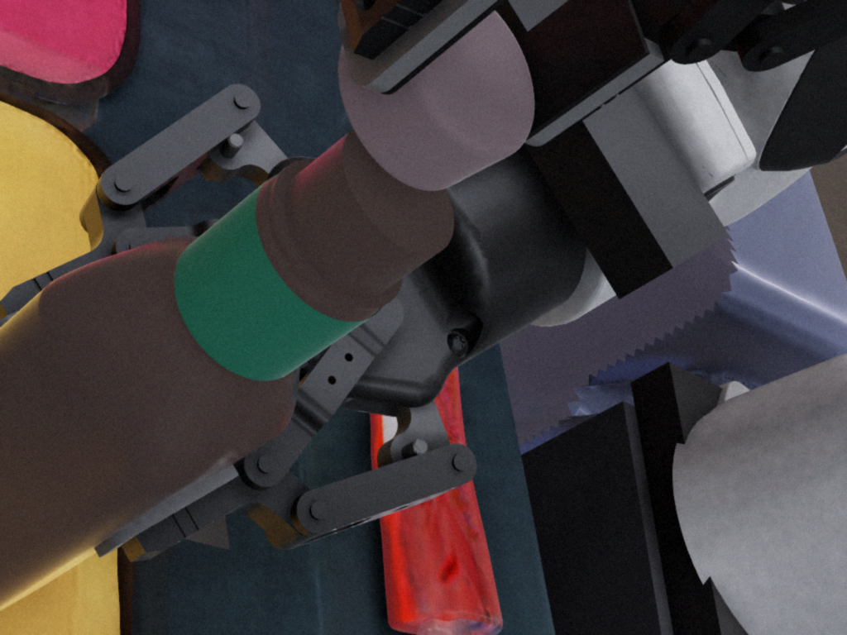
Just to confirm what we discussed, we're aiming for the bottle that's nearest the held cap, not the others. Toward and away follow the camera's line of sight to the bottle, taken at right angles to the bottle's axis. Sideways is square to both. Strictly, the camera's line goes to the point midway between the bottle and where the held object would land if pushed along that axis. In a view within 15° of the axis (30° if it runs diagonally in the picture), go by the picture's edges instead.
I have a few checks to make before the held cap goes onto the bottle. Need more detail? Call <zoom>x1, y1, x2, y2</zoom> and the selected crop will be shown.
<zoom>230, 0, 590, 360</zoom>
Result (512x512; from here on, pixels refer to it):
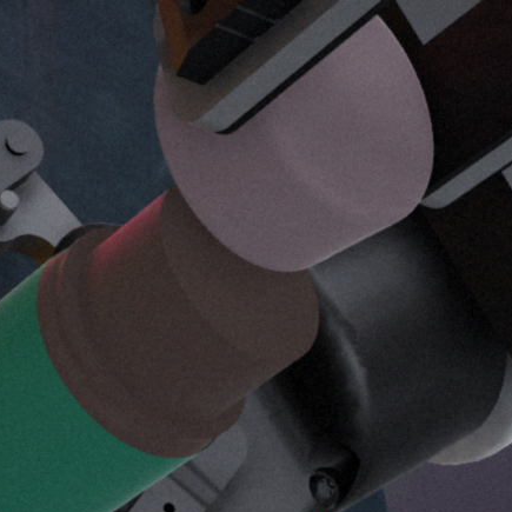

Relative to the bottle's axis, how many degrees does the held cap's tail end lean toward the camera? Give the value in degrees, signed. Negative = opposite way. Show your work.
If it were straight, the held cap would be seen about 58° from end-on
It's seen about 52° from end-on
Its tail end leans 58 - 52 = 6° toward the camera, so its leading end points away from the camera
=> 6

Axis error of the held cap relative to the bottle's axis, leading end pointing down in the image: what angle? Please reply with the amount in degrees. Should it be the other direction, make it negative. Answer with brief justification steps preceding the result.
Leading end at (251, 148)
20 mm back along its center line: (348, 94)
If it were straight, that would be at (344, 73)
The difference has a component of 19.5 px down in the image
At about 7.06 px/mm, that's 19.5 / 7.06 = 2.8 mm
Its tail end leans asin(2.8 / 20) = 8° that way, so its leading end points up in the image
=> -8

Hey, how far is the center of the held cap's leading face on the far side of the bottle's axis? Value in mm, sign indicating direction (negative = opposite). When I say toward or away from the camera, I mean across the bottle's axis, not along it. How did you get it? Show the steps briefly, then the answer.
Leading end at (251, 148), bottle at (243, 267)
Gap along the axis ≈ 6.9 mm
Pushed straight on, it lands at (221, 173)
Its miss has a component of 40.2 px away from the camera
Scale that way ≈ 3.68 px/mm
Offset = 40.2 / 3.68 = 10.9 mm
=> 10.9

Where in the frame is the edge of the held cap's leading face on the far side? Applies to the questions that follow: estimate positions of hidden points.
(314, 104)

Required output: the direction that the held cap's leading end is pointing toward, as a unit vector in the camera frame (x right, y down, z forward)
[-0.70, 0.28, 0.66]

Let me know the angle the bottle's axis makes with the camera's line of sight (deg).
56 degrees
